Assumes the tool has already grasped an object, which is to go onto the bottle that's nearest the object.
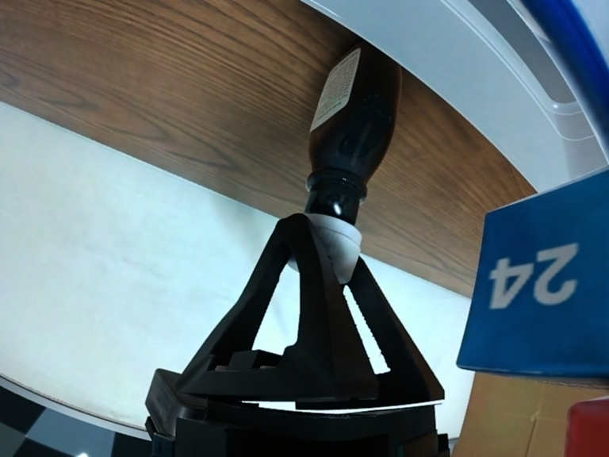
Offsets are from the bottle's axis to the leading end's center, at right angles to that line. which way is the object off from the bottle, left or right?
right
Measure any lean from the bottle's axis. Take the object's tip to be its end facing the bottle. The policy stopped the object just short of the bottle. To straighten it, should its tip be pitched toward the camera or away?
Its tip should be pitched toward the camera.
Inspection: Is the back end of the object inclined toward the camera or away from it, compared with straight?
The back end is inclined 2° toward the camera.
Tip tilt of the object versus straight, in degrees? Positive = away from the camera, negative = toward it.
+2°
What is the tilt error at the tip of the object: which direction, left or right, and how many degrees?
Right, 4°
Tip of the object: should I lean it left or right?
Left.
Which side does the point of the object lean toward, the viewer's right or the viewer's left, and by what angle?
The viewer's right, 4°
